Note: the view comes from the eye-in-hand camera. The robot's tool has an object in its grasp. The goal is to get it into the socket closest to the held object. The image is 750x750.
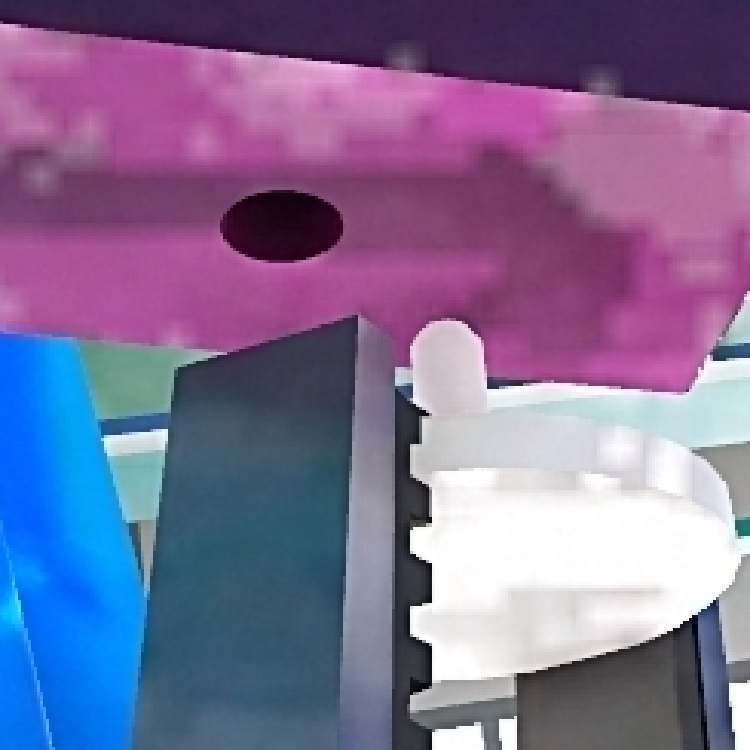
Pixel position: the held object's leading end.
[445, 331]

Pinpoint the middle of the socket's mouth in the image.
[282, 227]

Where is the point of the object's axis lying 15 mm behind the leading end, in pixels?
[464, 564]

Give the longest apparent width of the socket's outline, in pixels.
123 px

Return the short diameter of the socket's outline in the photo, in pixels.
72 px

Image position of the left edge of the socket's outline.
[220, 229]

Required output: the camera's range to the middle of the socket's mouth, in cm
11.7 cm

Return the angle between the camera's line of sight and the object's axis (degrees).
63°

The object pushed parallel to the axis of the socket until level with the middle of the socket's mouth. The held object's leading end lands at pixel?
[444, 319]

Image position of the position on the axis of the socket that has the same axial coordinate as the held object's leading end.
[282, 240]

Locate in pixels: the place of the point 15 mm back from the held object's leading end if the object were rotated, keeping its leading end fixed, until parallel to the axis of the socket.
[461, 555]

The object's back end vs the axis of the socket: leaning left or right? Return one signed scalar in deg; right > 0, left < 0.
1

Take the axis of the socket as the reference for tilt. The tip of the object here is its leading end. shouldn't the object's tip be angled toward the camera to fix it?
no

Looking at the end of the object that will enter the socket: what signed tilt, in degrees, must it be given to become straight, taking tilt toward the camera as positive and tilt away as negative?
-5°

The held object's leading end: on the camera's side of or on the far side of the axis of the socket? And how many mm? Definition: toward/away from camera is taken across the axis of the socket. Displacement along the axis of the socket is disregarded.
far side, 11 mm

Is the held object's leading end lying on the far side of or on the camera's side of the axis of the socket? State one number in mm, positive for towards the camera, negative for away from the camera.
-11
